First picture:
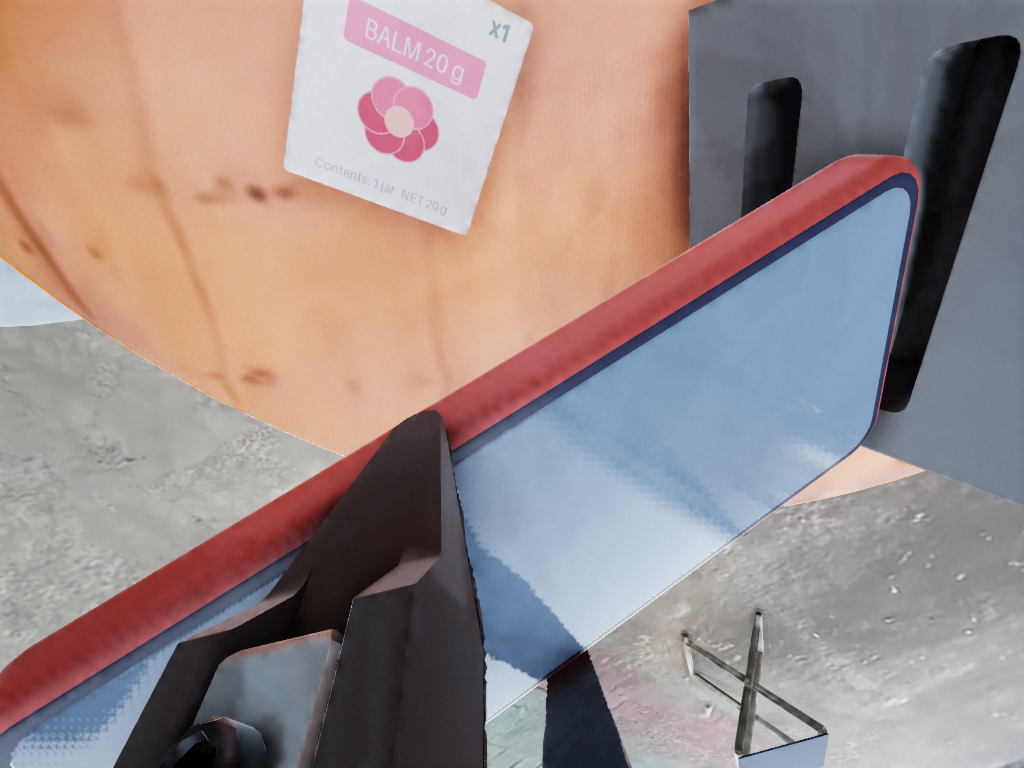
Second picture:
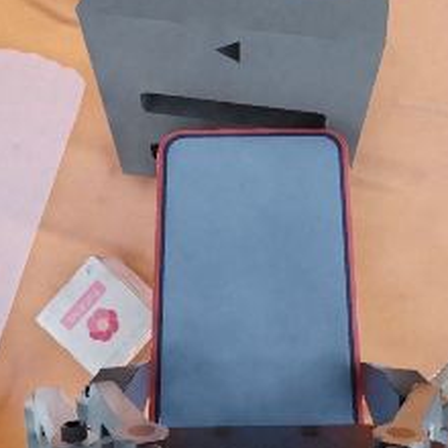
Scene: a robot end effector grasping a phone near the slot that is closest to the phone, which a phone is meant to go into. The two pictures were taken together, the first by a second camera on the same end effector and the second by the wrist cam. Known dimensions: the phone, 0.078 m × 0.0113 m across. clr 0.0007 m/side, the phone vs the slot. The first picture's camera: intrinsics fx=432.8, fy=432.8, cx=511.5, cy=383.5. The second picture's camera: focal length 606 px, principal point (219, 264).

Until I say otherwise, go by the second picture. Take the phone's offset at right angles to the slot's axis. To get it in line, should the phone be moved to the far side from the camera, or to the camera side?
To the camera side, 1.2 mm.
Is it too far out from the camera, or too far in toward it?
Too far out from the camera, 1.2 mm.
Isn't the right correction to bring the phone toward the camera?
Yes
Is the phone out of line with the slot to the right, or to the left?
right
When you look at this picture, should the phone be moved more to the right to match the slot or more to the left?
left
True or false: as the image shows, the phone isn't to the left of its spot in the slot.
True
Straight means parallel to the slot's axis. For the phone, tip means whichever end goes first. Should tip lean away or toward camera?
away
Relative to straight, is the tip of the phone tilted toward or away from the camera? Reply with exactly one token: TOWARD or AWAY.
TOWARD
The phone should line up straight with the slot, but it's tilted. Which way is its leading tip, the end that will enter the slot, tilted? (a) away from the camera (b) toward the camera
b
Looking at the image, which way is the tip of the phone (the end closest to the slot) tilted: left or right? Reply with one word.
left
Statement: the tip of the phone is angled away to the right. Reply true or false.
false
